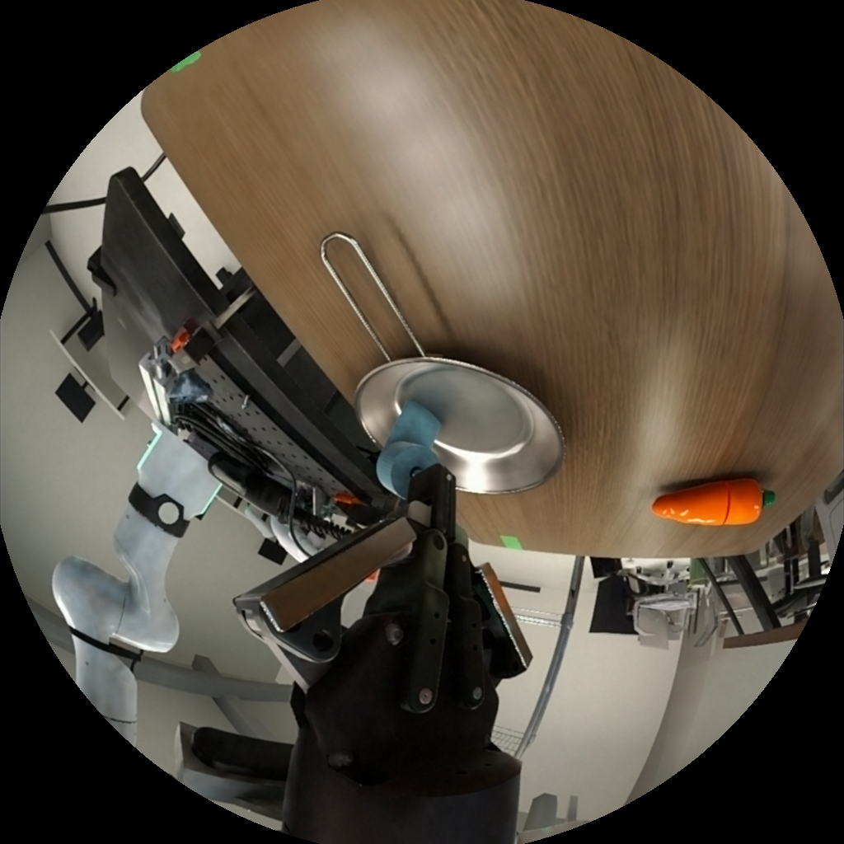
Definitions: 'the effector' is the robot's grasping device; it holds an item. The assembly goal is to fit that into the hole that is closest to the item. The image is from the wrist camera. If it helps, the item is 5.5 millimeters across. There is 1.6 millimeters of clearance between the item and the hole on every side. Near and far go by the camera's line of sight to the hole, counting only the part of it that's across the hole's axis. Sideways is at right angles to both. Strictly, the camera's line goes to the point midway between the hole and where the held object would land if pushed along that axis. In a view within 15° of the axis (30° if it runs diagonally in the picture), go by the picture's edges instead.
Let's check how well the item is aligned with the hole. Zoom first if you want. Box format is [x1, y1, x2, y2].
[360, 420, 460, 520]
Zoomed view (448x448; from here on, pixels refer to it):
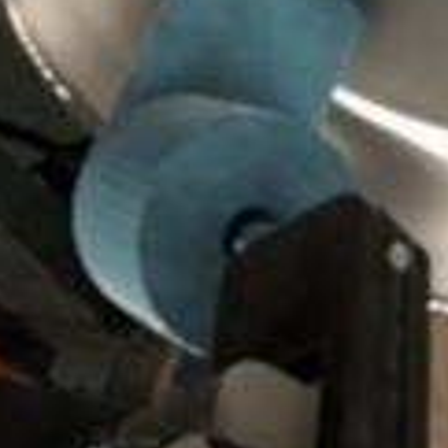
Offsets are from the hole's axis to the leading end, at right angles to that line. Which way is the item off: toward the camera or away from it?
Toward the camera, 1.9 mm.
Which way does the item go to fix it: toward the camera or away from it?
Away from the camera, 1.9 mm.
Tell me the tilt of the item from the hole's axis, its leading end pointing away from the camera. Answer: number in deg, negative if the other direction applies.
-4
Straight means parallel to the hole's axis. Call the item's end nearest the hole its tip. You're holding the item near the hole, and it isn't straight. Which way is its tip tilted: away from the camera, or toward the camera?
toward
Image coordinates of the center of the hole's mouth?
[254, 240]
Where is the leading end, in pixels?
[253, 246]
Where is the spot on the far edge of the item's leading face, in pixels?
[271, 253]
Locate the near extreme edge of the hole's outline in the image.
[225, 227]
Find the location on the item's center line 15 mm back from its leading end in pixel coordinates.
[325, 252]
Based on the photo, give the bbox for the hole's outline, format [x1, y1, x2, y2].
[222, 206, 285, 273]
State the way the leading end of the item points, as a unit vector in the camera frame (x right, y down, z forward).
[-0.56, 0.10, 0.83]
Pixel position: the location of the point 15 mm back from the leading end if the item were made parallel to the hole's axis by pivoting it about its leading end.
[311, 271]
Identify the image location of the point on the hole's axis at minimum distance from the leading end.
[268, 245]
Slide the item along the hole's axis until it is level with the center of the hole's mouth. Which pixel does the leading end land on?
[240, 240]
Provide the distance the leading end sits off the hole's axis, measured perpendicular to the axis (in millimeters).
2.0
